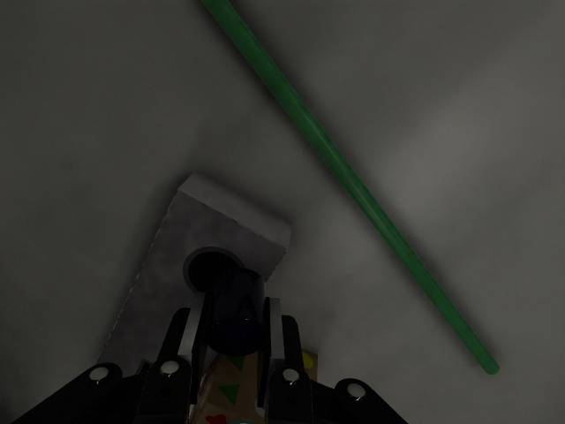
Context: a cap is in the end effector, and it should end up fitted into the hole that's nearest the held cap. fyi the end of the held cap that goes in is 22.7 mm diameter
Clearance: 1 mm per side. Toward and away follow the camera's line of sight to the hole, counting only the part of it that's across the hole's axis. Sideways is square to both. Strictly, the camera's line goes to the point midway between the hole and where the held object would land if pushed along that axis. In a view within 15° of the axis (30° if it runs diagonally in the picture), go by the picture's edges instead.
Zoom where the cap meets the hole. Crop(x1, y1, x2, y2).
crop(140, 190, 310, 360)
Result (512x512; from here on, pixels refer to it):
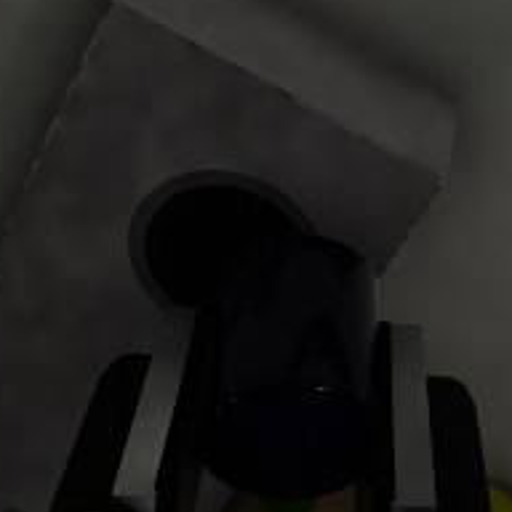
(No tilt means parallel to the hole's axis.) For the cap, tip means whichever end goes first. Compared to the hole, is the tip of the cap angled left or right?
Left.
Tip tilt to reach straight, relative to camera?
6° away from the camera.
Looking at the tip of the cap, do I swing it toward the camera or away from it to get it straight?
Away
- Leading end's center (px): (299,290)
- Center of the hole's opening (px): (225,257)
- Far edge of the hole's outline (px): (202,318)
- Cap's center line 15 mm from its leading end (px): (294,373)
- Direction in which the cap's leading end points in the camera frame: [-0.05, -0.56, 0.83]
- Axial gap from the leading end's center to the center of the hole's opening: 6.7 mm
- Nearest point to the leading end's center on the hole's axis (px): (213,283)
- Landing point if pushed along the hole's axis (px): (308,264)
